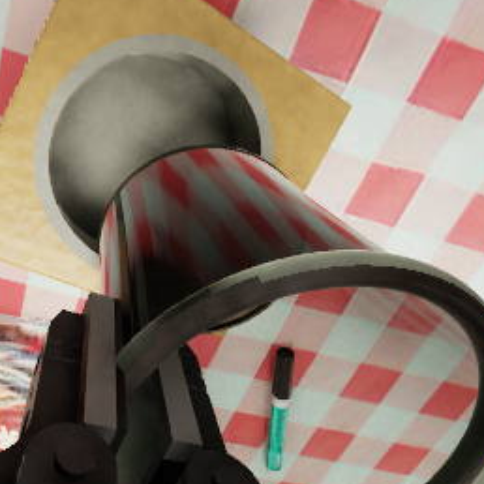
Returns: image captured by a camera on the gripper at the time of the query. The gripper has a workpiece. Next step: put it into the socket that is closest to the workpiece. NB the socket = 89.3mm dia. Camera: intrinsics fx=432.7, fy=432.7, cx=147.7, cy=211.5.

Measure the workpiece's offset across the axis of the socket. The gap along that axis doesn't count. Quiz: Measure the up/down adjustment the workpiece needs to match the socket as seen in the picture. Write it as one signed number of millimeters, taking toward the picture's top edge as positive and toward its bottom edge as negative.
+30.8 mm
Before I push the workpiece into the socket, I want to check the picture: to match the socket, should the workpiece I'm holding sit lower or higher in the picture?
higher
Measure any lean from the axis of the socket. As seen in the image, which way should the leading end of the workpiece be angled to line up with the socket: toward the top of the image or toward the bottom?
bottom
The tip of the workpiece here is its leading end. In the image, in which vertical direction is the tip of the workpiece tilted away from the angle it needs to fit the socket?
Up
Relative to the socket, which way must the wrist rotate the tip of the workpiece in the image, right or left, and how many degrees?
Left, 10 degrees
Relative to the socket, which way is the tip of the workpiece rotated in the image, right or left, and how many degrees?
Right, 10 degrees
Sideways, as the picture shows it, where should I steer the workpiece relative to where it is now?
Further left
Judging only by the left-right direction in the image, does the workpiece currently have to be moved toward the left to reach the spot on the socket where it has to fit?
Yes
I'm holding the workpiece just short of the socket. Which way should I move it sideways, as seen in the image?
Left.
